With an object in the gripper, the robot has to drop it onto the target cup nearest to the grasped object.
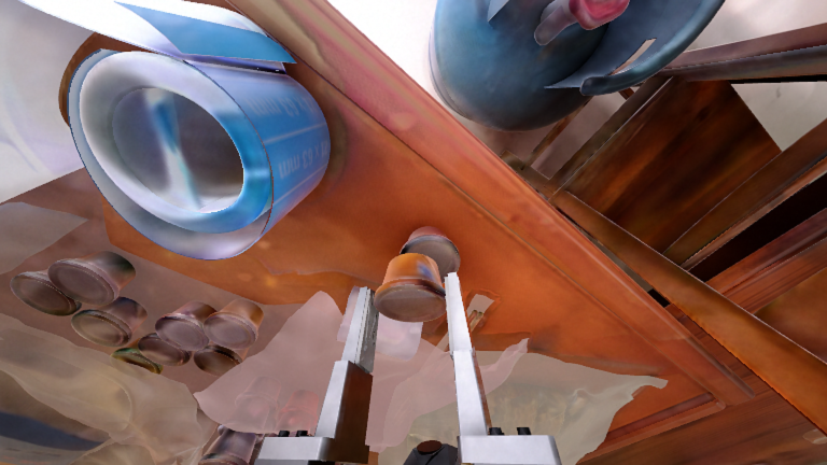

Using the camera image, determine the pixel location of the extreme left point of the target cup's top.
(398, 264)

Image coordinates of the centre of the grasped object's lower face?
(413, 267)

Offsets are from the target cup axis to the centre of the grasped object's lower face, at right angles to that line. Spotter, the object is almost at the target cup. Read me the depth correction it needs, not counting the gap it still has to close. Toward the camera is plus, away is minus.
-6.2 mm

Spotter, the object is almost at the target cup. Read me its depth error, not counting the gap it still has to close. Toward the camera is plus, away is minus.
+6.2 mm

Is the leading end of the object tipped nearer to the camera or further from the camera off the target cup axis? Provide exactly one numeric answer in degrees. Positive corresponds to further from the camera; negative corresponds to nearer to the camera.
-17.0

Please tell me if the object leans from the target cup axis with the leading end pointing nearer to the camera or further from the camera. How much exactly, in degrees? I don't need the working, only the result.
17.0° nearer

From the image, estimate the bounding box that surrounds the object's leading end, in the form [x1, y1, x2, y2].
[388, 252, 437, 281]

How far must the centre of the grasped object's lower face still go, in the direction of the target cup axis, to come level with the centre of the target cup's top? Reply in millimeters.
12.2 mm

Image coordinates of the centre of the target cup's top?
(429, 263)

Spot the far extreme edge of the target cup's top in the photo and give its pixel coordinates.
(429, 287)

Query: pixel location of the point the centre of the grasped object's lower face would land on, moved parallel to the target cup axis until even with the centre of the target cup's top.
(413, 256)

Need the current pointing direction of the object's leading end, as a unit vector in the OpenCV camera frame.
[0.03, -0.72, 0.69]
